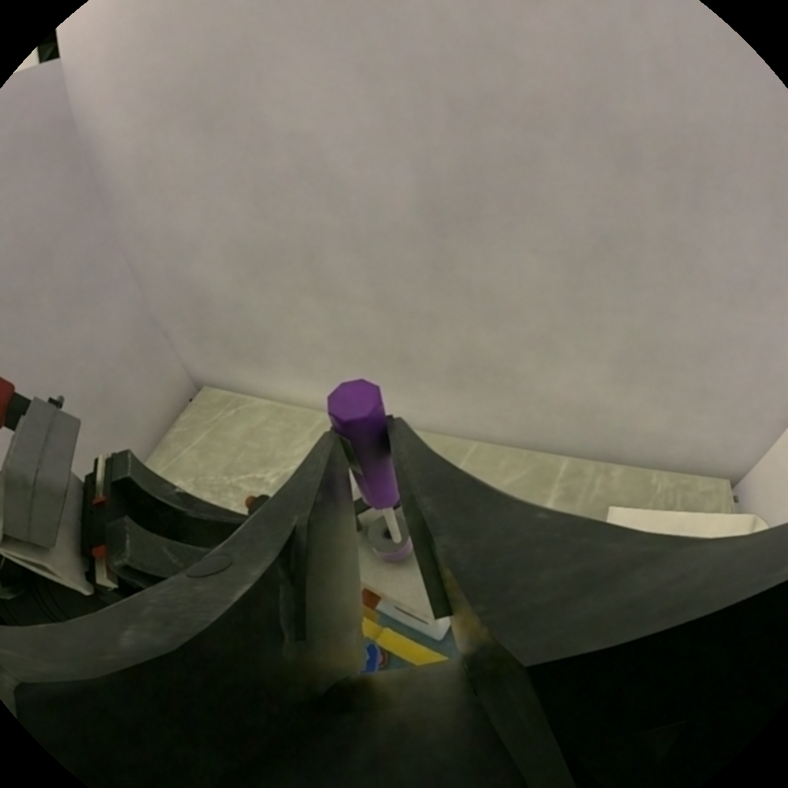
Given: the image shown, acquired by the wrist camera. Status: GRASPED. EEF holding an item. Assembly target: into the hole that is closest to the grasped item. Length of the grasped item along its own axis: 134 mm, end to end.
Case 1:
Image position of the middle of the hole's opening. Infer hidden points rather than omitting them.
[388, 533]
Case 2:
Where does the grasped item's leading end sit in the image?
[397, 540]
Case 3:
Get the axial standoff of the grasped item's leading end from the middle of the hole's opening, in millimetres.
8.4 mm
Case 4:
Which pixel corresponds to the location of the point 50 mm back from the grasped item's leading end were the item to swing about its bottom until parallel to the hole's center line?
[385, 506]
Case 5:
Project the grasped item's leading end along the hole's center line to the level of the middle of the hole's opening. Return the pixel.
[399, 545]
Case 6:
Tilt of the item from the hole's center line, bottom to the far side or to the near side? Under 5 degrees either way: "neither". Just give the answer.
neither
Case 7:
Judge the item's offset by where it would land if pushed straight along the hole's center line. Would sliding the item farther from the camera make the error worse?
No
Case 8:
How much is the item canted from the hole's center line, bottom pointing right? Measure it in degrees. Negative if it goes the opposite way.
0
